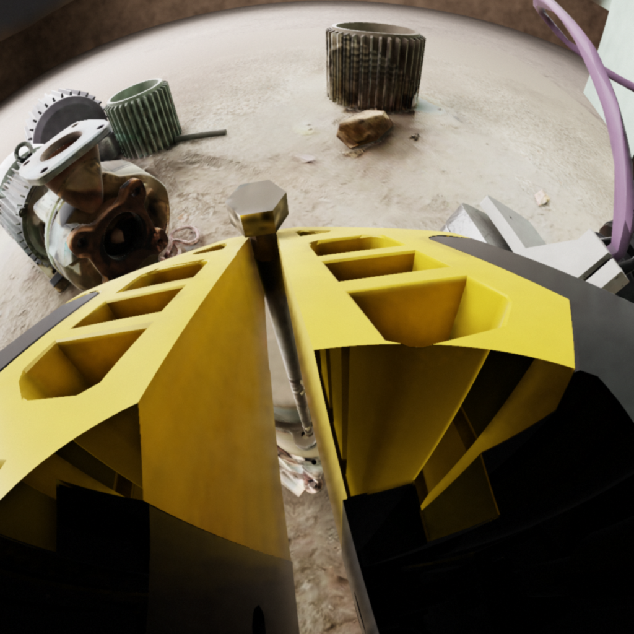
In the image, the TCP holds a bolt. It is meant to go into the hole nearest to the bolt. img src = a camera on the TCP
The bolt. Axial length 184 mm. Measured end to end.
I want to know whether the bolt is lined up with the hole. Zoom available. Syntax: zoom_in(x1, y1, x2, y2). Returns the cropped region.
zoom_in(260, 380, 360, 480)
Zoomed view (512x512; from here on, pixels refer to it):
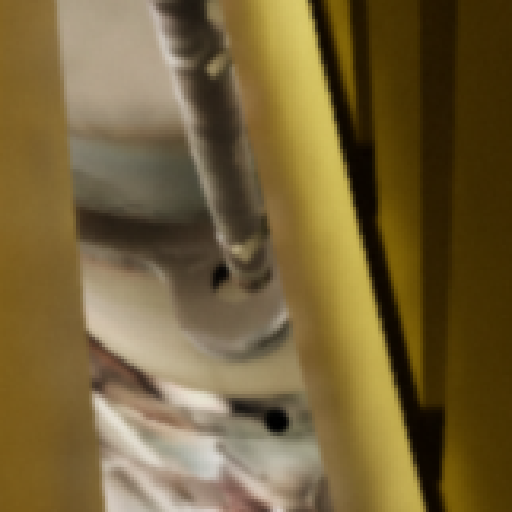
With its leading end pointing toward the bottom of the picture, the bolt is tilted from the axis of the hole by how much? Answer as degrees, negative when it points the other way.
1
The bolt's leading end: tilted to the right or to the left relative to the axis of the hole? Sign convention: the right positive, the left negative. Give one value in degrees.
0
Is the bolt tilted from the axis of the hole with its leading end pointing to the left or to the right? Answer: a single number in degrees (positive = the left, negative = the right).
0
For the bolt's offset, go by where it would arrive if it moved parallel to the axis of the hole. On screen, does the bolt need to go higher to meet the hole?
Yes
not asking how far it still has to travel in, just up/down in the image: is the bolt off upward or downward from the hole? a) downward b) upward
a
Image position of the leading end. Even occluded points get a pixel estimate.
(252, 273)
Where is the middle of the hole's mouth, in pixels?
(233, 281)
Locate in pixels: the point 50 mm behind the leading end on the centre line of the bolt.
(226, 173)
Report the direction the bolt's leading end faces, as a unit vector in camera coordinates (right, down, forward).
[0.03, 0.53, 0.85]
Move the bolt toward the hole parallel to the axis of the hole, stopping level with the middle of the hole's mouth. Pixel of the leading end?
(256, 288)
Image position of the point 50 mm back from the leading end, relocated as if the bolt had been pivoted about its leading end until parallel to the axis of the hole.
(227, 179)
